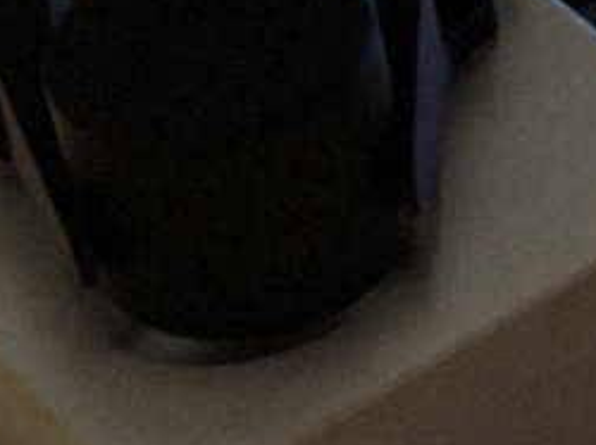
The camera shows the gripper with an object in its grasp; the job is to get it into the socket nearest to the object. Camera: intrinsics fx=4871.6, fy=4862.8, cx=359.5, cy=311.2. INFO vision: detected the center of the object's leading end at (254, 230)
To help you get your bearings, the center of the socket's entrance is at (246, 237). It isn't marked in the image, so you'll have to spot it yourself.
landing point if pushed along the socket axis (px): (260, 248)

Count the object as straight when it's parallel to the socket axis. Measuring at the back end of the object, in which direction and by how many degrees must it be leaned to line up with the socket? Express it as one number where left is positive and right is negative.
+4°
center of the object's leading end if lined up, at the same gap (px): (240, 219)
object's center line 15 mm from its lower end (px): (224, 107)

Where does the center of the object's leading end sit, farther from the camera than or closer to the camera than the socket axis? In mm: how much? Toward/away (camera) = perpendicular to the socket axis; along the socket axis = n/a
2 mm closer

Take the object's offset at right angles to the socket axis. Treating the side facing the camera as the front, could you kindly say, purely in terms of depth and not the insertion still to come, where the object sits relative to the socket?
In front of it
